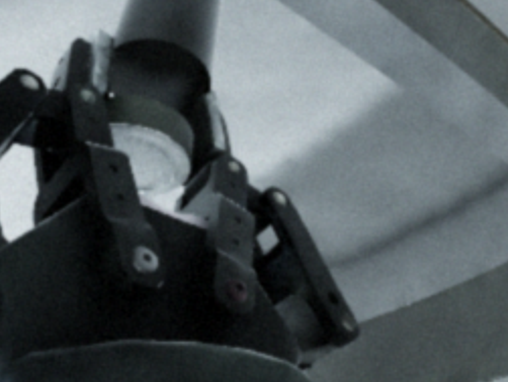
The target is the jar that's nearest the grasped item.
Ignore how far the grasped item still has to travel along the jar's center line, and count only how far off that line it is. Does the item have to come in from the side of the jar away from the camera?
Yes
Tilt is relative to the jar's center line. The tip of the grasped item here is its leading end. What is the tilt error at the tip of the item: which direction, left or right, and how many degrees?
Left, 4°
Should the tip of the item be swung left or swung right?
It should be swung right.
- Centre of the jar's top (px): [156, 80]
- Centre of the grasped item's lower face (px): [133, 134]
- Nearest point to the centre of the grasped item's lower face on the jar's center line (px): [143, 130]
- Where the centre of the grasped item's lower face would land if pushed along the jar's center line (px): [146, 85]
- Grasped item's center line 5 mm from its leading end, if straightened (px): [130, 145]
